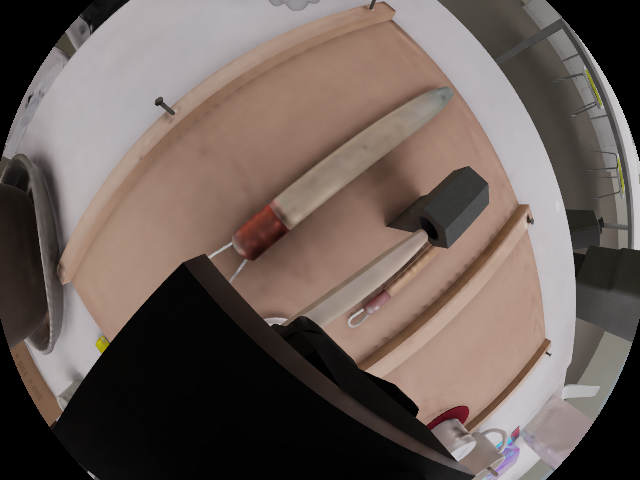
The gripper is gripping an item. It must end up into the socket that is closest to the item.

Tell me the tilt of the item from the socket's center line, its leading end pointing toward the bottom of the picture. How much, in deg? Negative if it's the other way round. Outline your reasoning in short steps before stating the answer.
Leading end at (425, 233)
50 mm back along its center line: (350, 292)
If it were straight, that would be at (352, 296)
The difference has a component of 4.6 px toward the top of the picture
At about 1.97 px/mm, that's 4.6 / 1.97 = 2.3 mm
Its rear end leans asin(2.3 / 50) = 3° that way, so its leading end points toward the bottom of the picture
=> +3
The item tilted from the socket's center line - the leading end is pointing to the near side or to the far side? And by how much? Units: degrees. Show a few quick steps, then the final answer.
If it were straight, the item would be seen about 67° from end-on
It's seen about 73° from end-on
Its rear end leans 73 - 67 = 6° to the far side, so its leading end points to the near side
=> 6° to the near side
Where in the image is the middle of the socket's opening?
(429, 228)
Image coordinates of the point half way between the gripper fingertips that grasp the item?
(279, 338)
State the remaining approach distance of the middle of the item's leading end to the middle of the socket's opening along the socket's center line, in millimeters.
3.0 mm
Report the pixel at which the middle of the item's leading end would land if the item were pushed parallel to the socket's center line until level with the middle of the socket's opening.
(429, 229)
